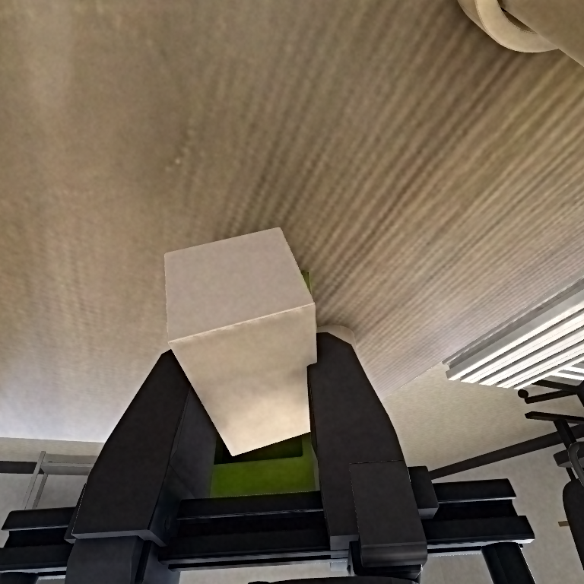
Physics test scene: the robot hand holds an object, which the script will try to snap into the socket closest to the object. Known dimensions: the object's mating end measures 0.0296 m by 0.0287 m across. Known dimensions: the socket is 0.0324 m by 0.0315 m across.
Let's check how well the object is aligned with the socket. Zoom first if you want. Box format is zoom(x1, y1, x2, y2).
zoom(90, 200, 430, 540)
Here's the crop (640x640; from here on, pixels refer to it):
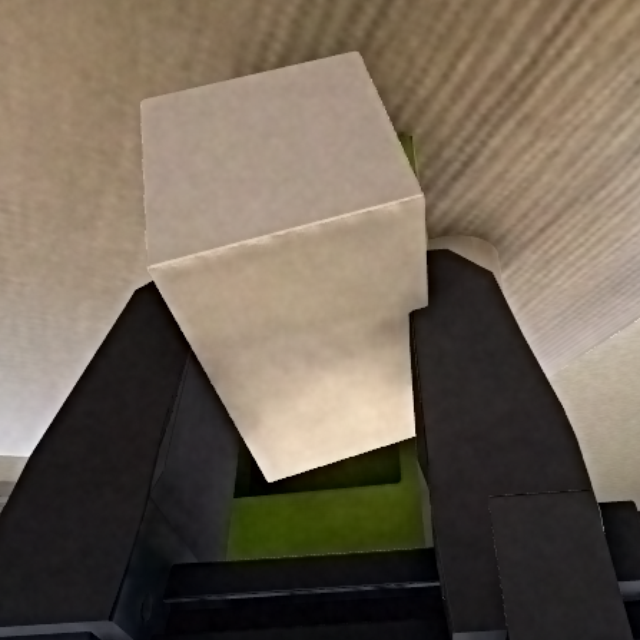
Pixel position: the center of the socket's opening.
x=312, y=402
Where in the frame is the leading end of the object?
x=334, y=384
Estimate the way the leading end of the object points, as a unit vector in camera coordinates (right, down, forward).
[0.07, 0.69, 0.72]
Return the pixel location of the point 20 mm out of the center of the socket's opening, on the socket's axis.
x=284, y=363
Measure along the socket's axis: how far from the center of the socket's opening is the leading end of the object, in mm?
4.4 mm
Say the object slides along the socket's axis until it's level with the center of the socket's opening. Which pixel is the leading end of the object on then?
x=338, y=392
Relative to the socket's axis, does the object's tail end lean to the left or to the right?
Right
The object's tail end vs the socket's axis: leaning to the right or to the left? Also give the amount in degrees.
Right, 5 degrees
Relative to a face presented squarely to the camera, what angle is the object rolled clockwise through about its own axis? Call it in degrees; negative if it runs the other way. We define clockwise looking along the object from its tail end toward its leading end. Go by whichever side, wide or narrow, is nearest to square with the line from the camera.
1
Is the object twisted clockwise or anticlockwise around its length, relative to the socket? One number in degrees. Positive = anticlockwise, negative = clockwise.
14
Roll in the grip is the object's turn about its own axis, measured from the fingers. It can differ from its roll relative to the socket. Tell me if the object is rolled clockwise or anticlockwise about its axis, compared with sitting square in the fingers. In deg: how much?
Anticlockwise, 14 degrees
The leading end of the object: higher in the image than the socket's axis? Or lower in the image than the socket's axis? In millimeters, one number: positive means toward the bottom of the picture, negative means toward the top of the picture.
-1.6
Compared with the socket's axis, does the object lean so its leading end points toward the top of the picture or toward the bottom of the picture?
Down
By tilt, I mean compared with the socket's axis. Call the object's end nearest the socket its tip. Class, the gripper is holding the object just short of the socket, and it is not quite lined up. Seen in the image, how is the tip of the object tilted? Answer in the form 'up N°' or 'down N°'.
down 7°
